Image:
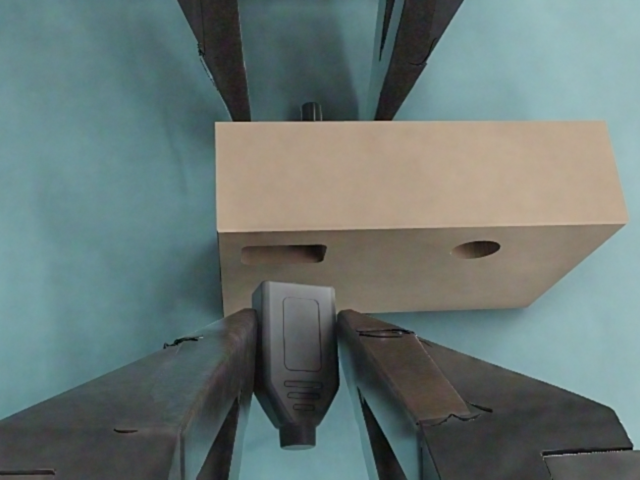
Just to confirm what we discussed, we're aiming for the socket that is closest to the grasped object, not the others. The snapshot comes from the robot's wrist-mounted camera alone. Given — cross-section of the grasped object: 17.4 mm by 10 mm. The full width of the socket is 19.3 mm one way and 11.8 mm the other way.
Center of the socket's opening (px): (283, 254)
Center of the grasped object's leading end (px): (292, 288)
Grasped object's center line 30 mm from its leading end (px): (297, 422)
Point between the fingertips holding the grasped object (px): (298, 331)
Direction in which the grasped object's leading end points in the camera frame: [-0.05, -0.91, 0.42]
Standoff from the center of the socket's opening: 8.2 mm
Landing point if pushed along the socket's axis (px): (291, 255)
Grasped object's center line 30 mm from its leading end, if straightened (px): (300, 423)
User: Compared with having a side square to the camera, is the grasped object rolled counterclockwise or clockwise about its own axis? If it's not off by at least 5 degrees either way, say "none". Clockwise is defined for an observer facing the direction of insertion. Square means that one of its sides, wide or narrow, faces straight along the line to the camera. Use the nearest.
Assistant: Clockwise
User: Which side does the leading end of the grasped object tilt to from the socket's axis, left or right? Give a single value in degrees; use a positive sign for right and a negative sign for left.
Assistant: 1.2
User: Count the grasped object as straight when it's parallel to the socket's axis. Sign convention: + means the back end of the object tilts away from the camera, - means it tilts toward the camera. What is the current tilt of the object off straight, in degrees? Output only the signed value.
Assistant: -2.6
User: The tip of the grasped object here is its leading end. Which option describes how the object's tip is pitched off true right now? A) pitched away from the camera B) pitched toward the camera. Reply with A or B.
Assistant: A
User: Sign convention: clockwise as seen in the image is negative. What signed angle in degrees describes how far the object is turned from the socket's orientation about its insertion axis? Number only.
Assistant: -15.5
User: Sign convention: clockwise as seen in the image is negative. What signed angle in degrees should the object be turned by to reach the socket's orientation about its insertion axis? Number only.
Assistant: 15.5
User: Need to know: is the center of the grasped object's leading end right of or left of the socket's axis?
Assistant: Right
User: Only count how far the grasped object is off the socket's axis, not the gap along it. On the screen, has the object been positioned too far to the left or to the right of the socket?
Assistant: It has been positioned too far to the right.
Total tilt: 2.9 degrees
